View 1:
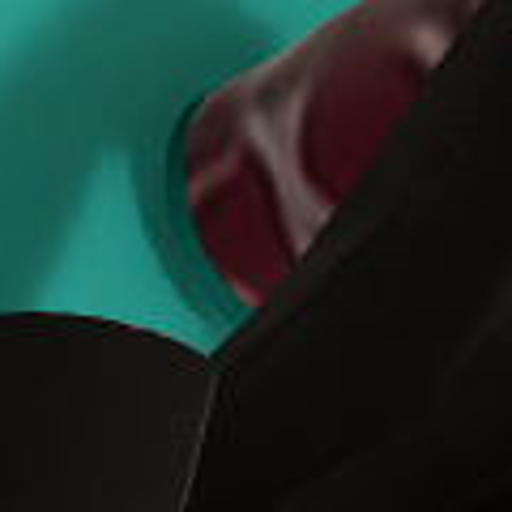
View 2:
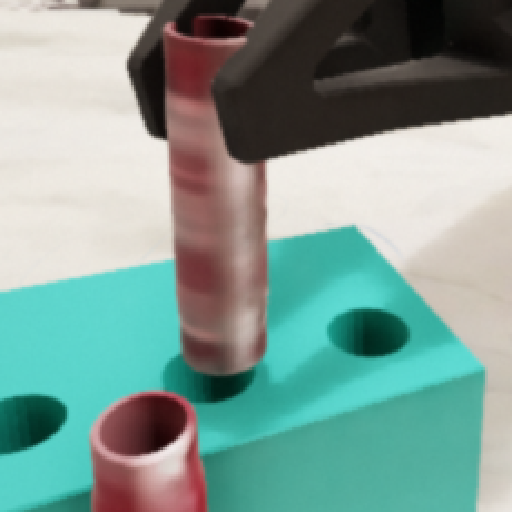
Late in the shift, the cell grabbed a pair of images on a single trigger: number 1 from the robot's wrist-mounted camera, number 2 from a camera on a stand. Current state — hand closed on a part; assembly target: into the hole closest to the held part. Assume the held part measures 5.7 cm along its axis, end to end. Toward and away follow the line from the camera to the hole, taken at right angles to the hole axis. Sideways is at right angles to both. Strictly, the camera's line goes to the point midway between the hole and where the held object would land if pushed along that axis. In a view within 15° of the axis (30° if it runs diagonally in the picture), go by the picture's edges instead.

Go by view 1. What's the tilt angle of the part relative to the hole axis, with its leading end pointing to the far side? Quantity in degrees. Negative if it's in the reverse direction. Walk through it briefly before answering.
Leading end at (276, 209)
10 mm back along its center line: (377, 161)
If it were straight, that would be at (380, 164)
The difference has a component of 0.9 px to the near side
At about 13.32 px/mm, that's 0.9 / 13.32 = 0.1 mm
Its rear end leans asin(0.1 / 10) = 1° that way, so its leading end points to the far side
=> 1
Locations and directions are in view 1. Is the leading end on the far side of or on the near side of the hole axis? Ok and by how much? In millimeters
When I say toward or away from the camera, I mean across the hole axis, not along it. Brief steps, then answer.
View 1: leading end at (276, 209), hole at (271, 220)
View 2: leading end at (224, 351), hole at (209, 373)
Let g be the gap along the axis, d the offset away from view 1's camera, and s the offset downward in view 1
s ≈ -0.5 mm
In view 1 it looks 0.5 mm out along the axis: 0.64 g + 0.77 d = 0.5
In view 2 it looks 3.2 mm out along the axis: 0.83 g - 0.1 d + 0.56 s = 3.2
Solving: g = 3.9 mm, d = -2.6 mm
=> 2.6 mm to the near side
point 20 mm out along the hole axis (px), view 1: (481, 129)
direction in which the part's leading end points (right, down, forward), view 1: [-0.58, 0.34, 0.74]
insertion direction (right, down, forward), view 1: [-0.59, 0.32, 0.74]
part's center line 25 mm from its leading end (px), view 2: (219, 220)
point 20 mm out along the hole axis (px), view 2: (203, 269)
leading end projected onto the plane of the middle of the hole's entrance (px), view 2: (225, 370)
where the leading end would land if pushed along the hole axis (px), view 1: (237, 226)
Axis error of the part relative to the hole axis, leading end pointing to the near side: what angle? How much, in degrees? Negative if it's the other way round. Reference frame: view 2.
-1
